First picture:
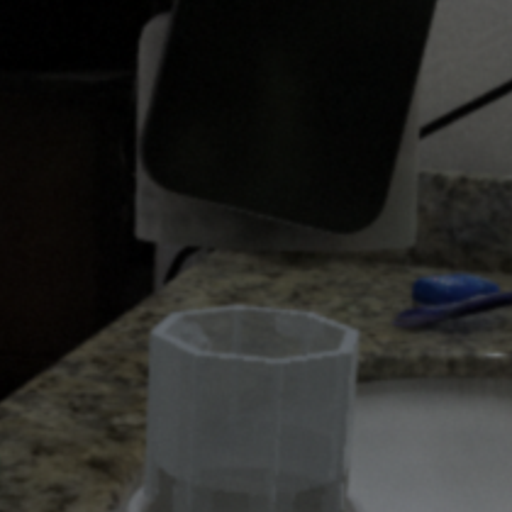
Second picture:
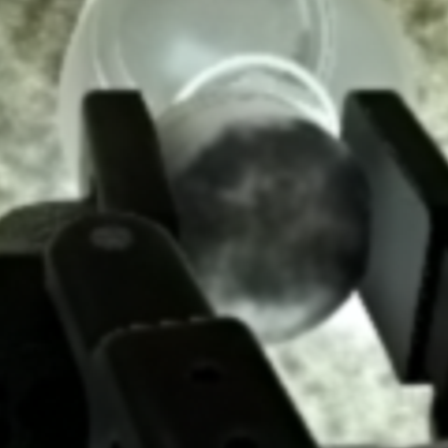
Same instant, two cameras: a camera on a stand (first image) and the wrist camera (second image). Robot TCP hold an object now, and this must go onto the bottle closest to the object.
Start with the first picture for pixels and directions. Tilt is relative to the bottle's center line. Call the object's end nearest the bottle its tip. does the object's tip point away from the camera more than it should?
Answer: no

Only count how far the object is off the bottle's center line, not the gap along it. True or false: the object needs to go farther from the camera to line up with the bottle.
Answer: True

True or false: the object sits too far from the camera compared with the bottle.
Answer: False

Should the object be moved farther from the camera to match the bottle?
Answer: Yes

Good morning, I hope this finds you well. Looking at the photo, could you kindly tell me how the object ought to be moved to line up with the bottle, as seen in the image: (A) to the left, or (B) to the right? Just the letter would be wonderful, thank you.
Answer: A

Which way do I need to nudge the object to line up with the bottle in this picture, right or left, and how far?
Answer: Left, 1.5 mm
